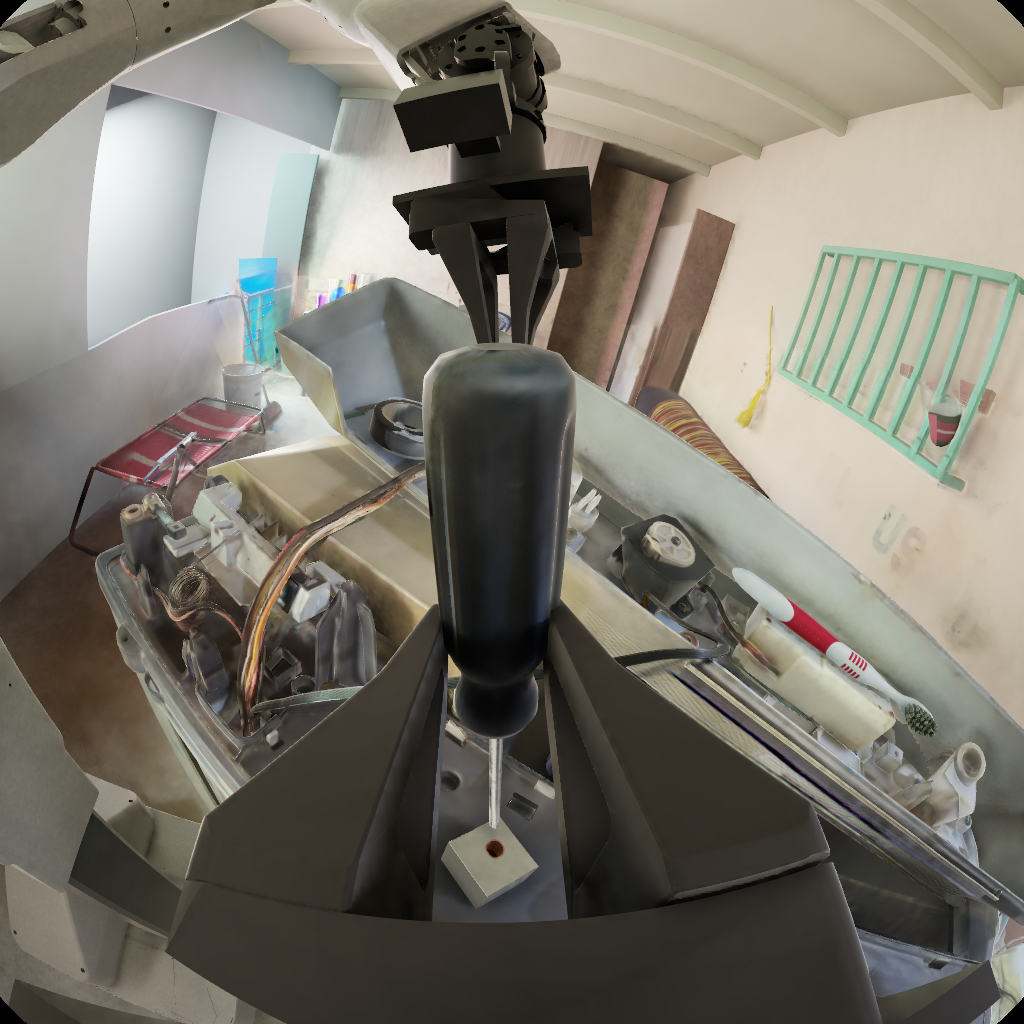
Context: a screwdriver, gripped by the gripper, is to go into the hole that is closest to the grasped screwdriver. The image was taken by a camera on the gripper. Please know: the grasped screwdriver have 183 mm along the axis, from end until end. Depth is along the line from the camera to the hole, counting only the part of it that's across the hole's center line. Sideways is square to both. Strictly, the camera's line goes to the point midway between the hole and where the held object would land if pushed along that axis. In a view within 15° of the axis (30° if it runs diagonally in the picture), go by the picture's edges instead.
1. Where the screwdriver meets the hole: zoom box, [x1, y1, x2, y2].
[470, 780, 570, 880]
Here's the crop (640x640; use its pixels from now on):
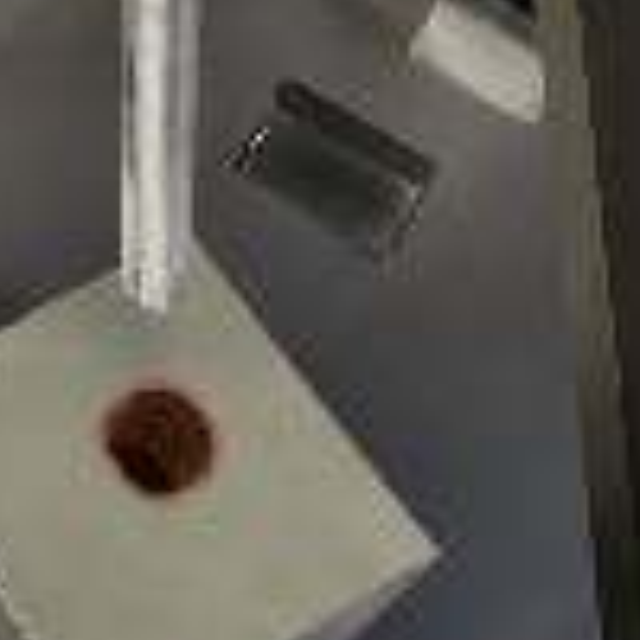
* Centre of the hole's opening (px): (159, 440)
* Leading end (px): (155, 311)
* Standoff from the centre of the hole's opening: 0.7 mm
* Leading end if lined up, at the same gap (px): (161, 437)
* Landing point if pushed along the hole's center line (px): (152, 315)
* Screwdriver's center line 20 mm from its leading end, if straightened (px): (225, 198)
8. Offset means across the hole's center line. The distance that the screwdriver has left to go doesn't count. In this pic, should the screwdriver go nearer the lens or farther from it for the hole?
Nearer
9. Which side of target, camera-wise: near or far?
Far.
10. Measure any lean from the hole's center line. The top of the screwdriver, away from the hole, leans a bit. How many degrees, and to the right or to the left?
11° to the left
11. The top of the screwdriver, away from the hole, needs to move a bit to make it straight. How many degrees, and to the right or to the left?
11° to the right
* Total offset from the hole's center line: 9.1 mm
